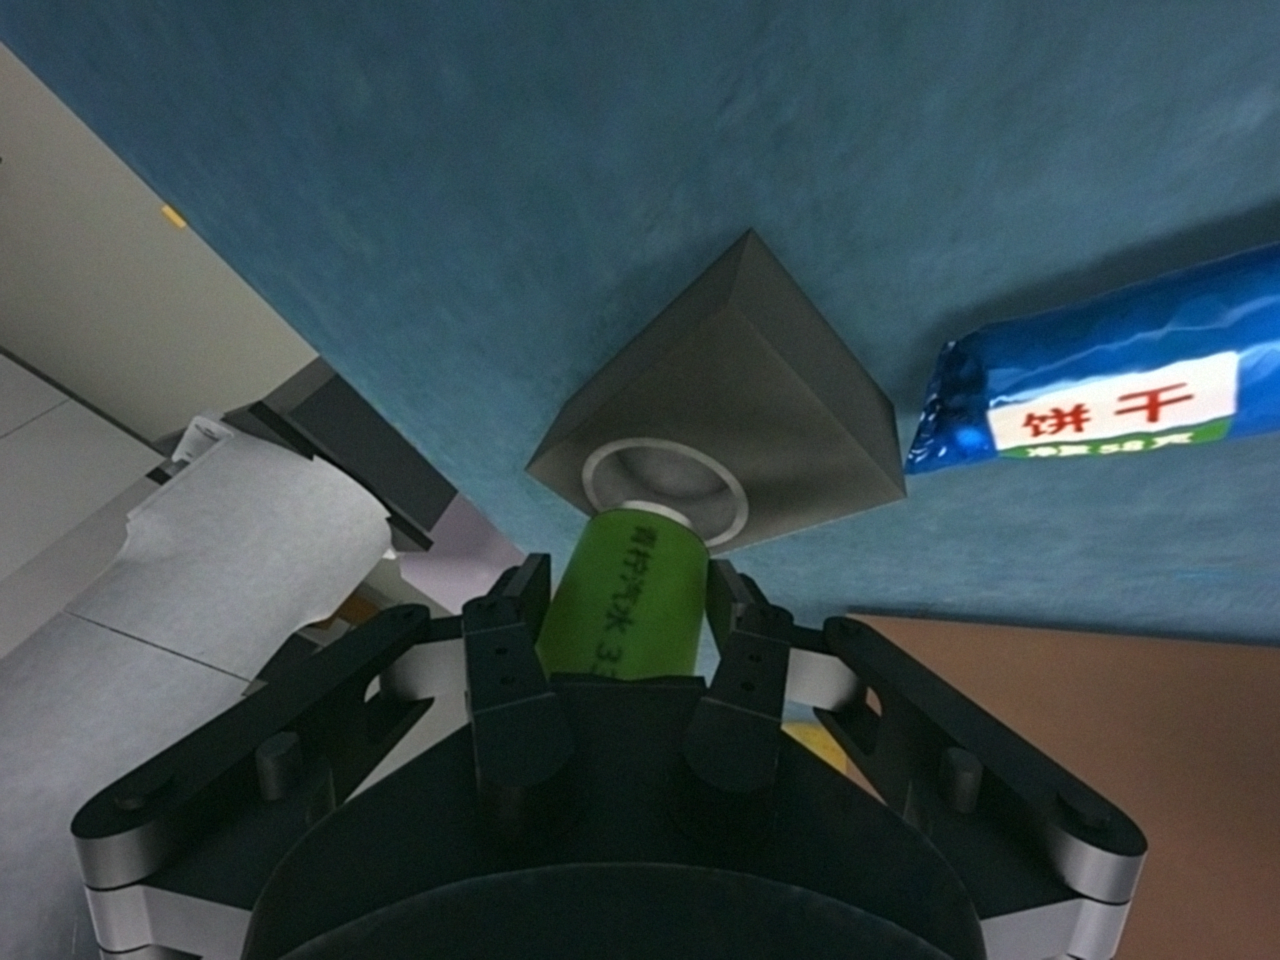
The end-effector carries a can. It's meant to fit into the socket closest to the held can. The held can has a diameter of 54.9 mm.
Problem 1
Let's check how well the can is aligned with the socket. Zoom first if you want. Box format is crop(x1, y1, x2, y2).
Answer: crop(460, 390, 830, 760)
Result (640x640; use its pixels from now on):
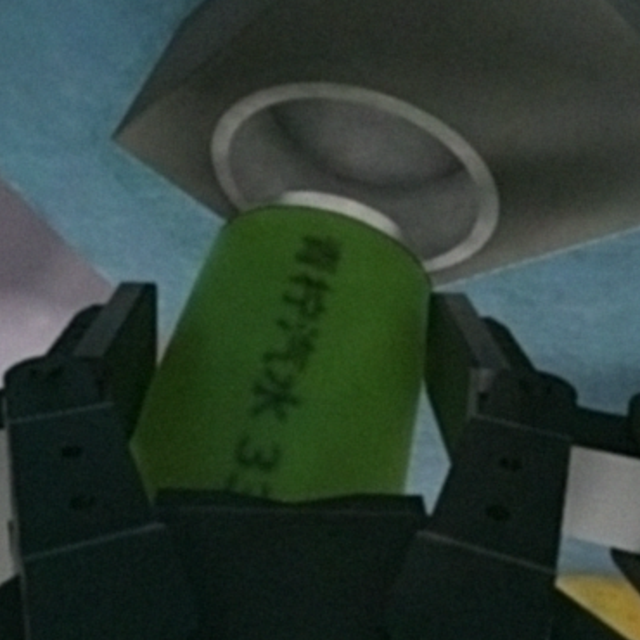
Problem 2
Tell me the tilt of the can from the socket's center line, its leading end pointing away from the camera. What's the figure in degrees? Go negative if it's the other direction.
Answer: 5
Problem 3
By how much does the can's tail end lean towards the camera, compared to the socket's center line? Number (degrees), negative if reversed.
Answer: 5
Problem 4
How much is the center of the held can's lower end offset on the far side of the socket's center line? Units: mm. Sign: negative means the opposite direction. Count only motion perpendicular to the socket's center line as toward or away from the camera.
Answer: 21
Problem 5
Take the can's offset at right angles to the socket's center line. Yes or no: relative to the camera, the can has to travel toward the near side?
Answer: Yes
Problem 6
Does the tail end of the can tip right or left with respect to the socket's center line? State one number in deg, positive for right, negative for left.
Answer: 1
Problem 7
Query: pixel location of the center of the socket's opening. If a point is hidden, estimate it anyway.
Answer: (349, 190)
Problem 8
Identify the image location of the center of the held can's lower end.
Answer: (326, 258)
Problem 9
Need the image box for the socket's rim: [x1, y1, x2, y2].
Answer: [227, 97, 479, 264]
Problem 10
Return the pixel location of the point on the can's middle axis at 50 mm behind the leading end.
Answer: (269, 455)
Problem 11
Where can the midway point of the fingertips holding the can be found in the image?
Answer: (292, 336)
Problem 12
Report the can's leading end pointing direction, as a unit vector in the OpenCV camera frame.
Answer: [0.24, -0.69, 0.68]
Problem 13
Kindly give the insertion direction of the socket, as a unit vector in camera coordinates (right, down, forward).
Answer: [0.27, -0.74, 0.61]
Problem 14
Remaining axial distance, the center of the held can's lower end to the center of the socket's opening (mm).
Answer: 6 mm
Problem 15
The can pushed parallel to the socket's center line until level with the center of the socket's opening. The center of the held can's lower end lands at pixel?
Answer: (333, 237)
